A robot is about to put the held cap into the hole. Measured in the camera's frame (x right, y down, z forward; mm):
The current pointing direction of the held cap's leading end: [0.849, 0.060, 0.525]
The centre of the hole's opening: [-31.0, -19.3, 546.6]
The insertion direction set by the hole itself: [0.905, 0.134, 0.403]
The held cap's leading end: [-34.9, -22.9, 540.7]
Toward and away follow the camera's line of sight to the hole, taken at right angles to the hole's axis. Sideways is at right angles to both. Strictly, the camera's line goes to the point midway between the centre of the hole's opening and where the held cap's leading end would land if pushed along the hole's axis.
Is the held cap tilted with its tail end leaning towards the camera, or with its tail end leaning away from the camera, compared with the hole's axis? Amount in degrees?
8 deg towards

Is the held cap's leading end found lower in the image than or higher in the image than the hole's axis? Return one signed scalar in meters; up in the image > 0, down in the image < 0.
0.0032

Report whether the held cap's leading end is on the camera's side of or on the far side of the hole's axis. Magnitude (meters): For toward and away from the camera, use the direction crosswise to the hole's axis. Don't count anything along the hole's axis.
0.0035 m to the camera's side

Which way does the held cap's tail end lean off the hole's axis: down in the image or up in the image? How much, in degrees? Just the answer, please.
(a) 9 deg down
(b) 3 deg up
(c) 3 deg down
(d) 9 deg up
c
